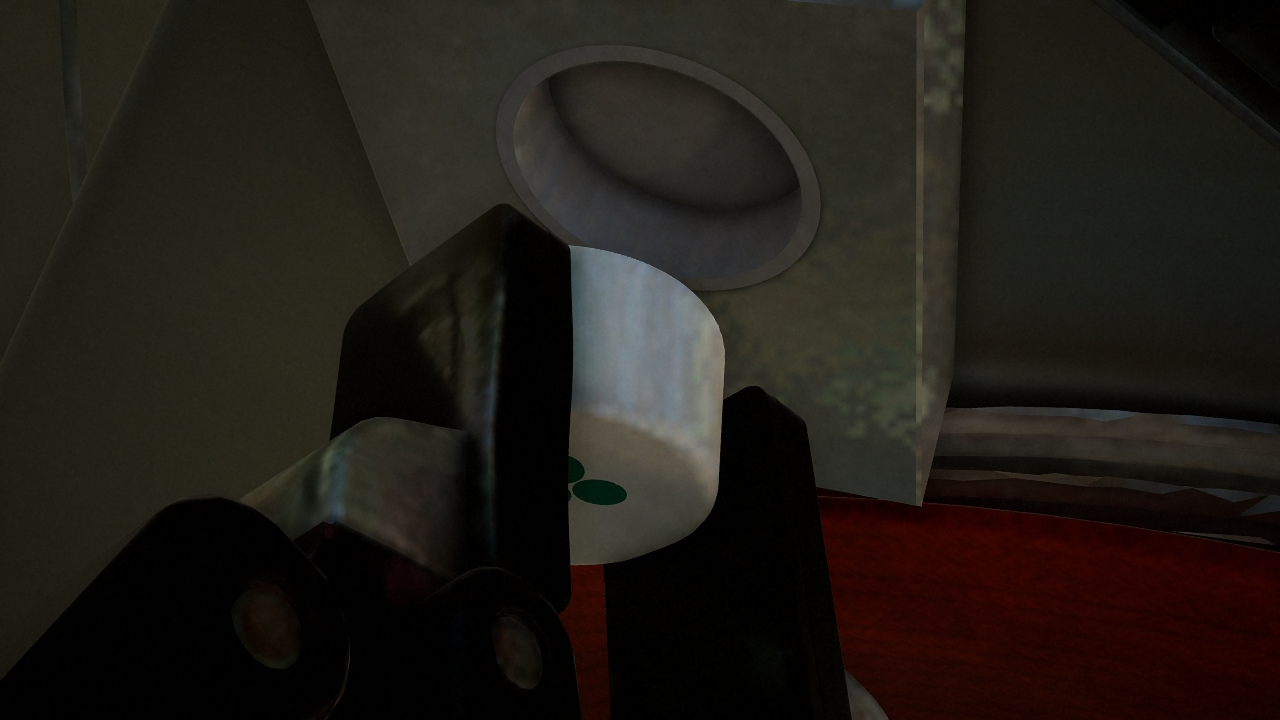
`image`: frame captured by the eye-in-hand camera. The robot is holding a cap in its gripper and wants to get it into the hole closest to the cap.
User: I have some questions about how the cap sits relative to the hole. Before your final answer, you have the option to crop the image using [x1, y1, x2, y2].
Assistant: [210, 0, 910, 700]
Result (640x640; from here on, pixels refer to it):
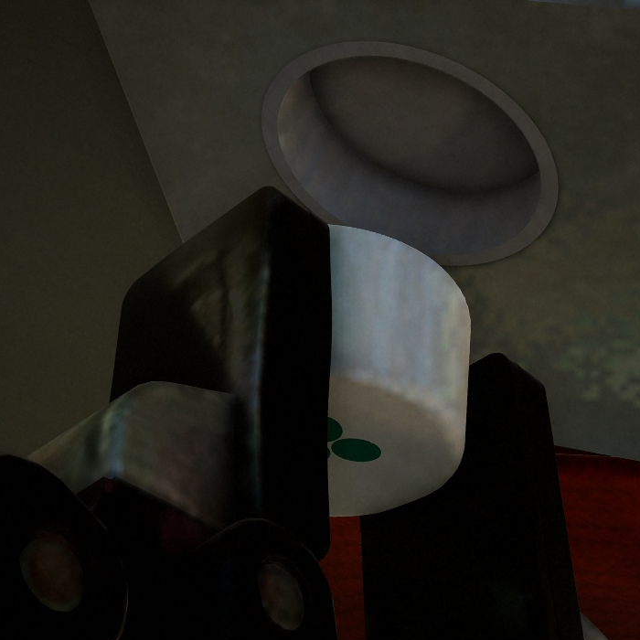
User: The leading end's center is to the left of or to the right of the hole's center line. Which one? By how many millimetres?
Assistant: Left, 1.5 mm
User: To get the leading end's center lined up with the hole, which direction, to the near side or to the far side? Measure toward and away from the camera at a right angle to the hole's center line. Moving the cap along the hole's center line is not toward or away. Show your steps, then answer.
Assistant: Leading end at (329, 309), hole at (406, 162)
Gap along the axis ≈ 20.4 mm
Pushed straight in, it lands at (388, 172)
Its miss has a component of 16.5 px to the far side
Scale that way ≈ 5.73 px/mm
Offset = 16.5 / 5.73 = 2.9 mm
Final answer: Near side
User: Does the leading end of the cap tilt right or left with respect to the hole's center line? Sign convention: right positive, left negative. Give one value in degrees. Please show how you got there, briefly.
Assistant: Leading end at (329, 309)
10 mm back along its center line: (320, 388)
If it were straight, that would be at (296, 384)
The difference has a component of 23.4 px right
At about 9.85 px/mm, that's 23.4 / 9.85 = 2.4 mm
Its tail end leans asin(2.4 / 10) = 14° that way, so its leading end points left
Final answer: -14
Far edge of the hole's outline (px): (373, 238)
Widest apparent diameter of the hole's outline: 276 px
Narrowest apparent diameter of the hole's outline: 180 px
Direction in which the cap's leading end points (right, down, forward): [0.06, -0.81, 0.58]
